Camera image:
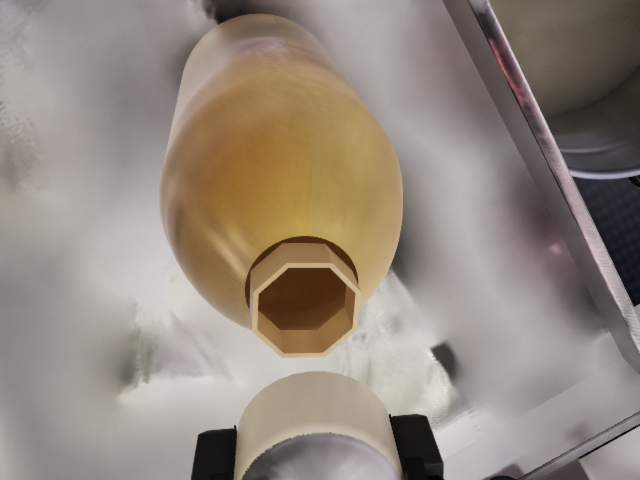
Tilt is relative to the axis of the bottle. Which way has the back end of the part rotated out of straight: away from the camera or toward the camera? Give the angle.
Toward the camera, 5°
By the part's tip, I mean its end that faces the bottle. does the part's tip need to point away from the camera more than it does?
no
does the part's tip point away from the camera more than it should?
yes
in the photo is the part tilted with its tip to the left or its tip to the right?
right
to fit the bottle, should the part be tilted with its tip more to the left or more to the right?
left
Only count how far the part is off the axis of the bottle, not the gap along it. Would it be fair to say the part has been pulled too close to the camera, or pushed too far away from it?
pushed
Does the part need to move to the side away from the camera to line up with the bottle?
No
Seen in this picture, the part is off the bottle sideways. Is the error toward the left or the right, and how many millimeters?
Toward the left, 5.0 mm
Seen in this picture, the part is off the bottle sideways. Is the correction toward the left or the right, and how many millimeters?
Toward the right, 5.0 mm
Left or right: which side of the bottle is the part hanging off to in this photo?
left
